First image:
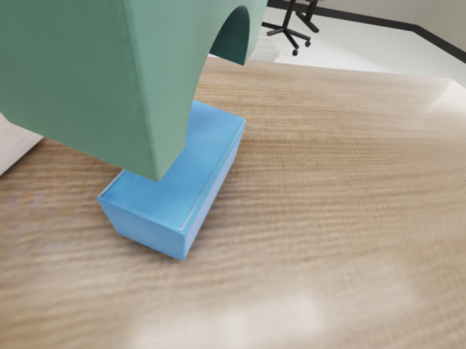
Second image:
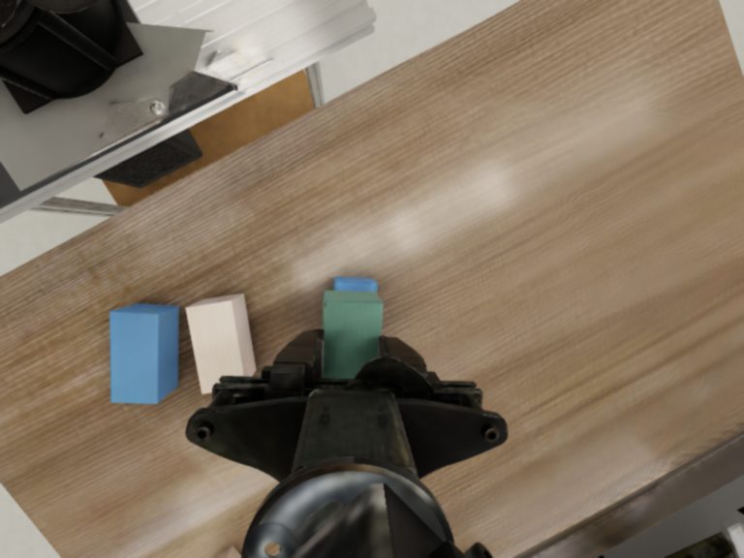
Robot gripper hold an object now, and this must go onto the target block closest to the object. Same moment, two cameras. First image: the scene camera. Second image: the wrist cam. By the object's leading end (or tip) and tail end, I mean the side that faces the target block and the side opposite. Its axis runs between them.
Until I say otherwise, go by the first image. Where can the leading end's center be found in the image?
(170, 75)

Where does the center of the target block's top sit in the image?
(187, 148)

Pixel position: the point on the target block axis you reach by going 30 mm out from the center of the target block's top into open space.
(188, 69)

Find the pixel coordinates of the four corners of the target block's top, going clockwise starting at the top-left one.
(190, 96), (247, 118), (183, 236), (92, 197)

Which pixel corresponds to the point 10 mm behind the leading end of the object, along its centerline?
(167, 33)

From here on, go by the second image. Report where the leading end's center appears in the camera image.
(348, 341)

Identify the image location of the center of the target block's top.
(353, 326)

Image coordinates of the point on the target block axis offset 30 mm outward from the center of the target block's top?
(355, 339)

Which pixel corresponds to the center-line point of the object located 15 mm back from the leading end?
(348, 350)

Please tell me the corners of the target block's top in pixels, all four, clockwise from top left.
(334, 280), (377, 282), (372, 369), (329, 368)

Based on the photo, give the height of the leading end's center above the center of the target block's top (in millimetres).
27.9

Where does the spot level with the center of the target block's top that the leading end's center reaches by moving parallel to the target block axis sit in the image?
(347, 328)

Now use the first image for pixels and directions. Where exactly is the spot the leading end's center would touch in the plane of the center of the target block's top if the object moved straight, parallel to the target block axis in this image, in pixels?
(175, 148)

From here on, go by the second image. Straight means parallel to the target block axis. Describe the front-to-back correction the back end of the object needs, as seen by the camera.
Leaning toward the camera

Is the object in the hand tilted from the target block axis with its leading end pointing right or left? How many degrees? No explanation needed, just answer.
0°

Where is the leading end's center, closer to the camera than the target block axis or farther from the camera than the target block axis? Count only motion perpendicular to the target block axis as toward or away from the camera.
Farther

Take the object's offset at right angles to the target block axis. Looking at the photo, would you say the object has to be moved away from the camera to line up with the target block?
No
